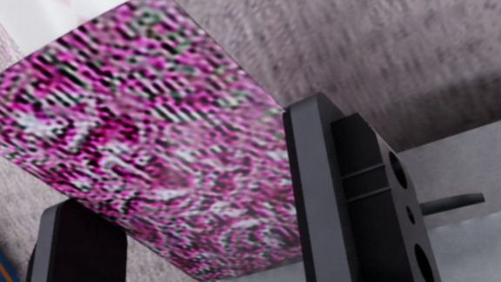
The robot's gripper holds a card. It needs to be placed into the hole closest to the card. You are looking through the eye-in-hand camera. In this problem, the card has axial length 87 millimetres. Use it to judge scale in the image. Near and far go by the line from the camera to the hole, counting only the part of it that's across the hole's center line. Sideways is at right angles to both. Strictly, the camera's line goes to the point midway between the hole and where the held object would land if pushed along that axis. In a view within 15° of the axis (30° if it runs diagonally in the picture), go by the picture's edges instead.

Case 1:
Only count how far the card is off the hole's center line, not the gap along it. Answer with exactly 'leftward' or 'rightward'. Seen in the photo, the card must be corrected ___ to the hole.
rightward

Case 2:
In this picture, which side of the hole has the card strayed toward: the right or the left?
It has strayed toward the left.

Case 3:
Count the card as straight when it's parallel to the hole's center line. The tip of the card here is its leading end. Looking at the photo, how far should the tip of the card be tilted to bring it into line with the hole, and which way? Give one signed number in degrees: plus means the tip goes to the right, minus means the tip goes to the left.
-3°

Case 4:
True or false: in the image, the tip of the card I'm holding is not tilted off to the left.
True
